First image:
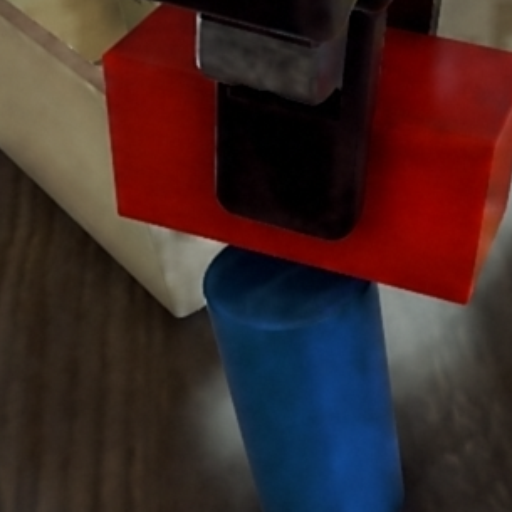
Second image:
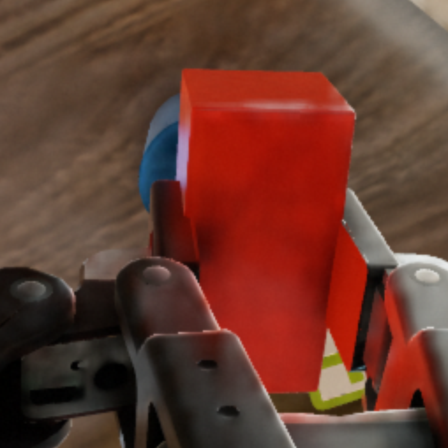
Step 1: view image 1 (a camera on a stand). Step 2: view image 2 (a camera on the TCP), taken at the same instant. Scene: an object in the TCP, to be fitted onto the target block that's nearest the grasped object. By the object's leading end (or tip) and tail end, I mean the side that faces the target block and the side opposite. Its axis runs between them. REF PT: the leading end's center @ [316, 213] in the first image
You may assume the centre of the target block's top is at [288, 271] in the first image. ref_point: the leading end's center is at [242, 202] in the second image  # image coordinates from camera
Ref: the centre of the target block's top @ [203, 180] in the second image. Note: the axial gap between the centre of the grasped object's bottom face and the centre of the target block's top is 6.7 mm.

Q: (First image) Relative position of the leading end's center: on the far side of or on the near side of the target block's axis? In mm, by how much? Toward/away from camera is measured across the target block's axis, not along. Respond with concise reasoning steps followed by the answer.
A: The first image: leading end at [316, 213], target block at [288, 271]
The second image: leading end at [242, 202], target block at [203, 180]
Let g be the gap along the axis, d the offset away from the first image's camera, and s the offset to the right in the first image
s ≈ 6.5 mm
In the first image it looks 8.9 mm out along the axis: 0.79 g + 0.61 d - 0.01 s = 8.9
In the second image it looks 7.6 mm across the axis (right is positive): 0.96 d + 0.28 s = 7.6
Solving: g = 6.7 mm, d = 6.0 mm
So: Far side, 6.0 mm

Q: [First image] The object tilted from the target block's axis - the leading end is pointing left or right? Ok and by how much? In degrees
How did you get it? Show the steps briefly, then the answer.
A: Leading end at [316, 213]
10 mm back along its center line: [319, 162]
If it were straight, that would be at [308, 163]
The difference has a component of 10.9 px right
At about 6.11 px/mm, that's 10.9 / 6.11 = 1.8 mm
Its tail end leans asin(1.8 / 10) = 10° that way, so its leading end points left
So: Left, 10°

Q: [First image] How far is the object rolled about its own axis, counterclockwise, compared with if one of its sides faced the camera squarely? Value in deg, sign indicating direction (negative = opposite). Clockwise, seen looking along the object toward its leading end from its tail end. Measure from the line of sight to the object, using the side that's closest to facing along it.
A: -18
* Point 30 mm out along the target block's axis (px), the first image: [259, 117]
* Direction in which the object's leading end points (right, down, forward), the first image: [-0.09, 0.75, 0.65]
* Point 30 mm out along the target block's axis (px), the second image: [208, 214]
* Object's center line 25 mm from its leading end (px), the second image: [259, 254]
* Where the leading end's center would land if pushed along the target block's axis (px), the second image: [239, 195]
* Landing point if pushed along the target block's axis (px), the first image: [321, 244]
